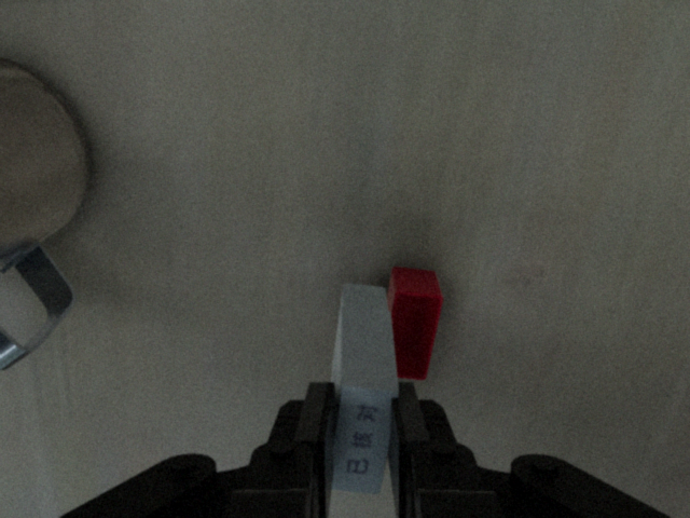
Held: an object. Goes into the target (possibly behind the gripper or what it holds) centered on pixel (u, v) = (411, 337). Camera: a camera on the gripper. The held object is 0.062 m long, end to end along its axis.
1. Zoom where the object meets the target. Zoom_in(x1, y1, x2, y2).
zoom_in(170, 150, 500, 480)
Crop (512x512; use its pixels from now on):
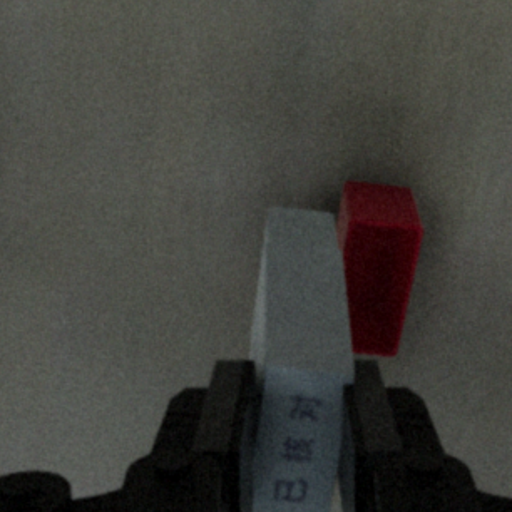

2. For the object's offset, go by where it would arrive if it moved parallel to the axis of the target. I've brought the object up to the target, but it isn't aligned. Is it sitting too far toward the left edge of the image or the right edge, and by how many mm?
The left edge, 19 mm

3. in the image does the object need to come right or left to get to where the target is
right

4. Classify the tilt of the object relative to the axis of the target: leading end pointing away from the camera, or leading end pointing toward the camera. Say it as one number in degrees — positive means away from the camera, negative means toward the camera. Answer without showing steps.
2.3

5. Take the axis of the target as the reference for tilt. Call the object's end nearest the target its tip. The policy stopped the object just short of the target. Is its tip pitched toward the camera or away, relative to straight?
Its tip is pitched away from the camera.

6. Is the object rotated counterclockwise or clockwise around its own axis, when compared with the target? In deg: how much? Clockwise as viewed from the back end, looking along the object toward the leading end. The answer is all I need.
clockwise, 0.2°

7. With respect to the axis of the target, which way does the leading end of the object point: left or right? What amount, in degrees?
left, 0.9°

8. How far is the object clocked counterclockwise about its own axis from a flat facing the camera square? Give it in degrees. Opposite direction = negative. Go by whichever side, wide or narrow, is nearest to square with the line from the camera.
-9.0

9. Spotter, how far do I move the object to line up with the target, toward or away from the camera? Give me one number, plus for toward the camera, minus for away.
-8 mm

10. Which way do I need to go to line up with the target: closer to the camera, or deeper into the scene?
Deeper into the scene.

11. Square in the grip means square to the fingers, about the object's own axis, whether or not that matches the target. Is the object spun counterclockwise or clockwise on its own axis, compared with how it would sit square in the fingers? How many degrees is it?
clockwise, 8.0°

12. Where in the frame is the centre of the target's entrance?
(373, 290)

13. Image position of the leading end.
(291, 276)

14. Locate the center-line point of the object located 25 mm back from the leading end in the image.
(293, 334)

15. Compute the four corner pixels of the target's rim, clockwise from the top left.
(352, 221), (420, 229), (393, 354), (330, 347)

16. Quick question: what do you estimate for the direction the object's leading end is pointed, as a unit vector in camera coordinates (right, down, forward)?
[0.01, -0.37, 0.93]

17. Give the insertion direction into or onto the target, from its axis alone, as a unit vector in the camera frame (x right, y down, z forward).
[0.02, -0.40, 0.91]

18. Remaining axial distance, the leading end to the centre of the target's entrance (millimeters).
3 mm

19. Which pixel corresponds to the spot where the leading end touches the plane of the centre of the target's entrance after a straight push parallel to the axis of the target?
(291, 269)

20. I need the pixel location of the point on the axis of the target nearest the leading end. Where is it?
(374, 297)
